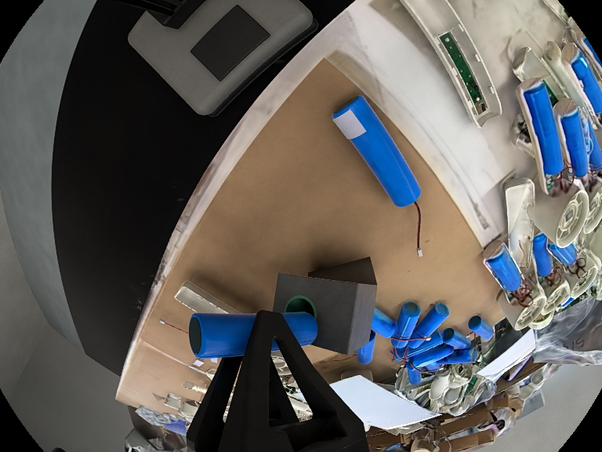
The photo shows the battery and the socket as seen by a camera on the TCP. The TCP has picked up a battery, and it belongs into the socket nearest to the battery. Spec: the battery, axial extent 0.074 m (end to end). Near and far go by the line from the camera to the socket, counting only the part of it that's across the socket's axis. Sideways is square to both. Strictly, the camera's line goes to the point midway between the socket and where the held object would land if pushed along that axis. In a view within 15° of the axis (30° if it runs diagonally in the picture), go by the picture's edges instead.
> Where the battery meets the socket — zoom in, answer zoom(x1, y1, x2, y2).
zoom(170, 250, 350, 430)
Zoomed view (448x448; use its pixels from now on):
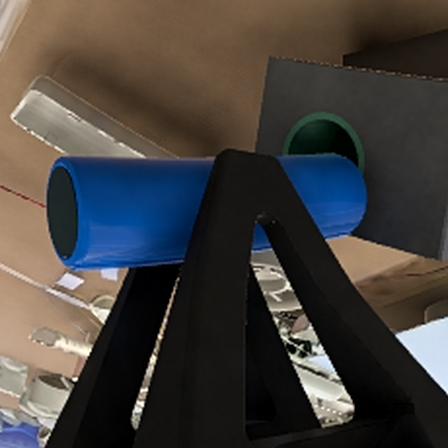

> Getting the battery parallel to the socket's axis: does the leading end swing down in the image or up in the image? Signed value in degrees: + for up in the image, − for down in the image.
2

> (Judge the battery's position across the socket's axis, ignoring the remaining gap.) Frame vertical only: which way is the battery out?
Toward the bottom

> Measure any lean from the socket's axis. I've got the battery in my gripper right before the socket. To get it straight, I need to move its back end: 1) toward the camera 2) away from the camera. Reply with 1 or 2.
1

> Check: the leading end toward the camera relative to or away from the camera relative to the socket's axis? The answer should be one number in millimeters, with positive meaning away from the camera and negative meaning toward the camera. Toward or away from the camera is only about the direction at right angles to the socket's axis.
-4.9
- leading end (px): (338, 195)
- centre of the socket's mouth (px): (321, 162)
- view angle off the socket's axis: 35 deg
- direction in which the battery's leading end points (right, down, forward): [0.72, 0.21, 0.67]
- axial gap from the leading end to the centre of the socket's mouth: 1.8 mm
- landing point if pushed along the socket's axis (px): (341, 194)
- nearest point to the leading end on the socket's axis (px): (317, 162)
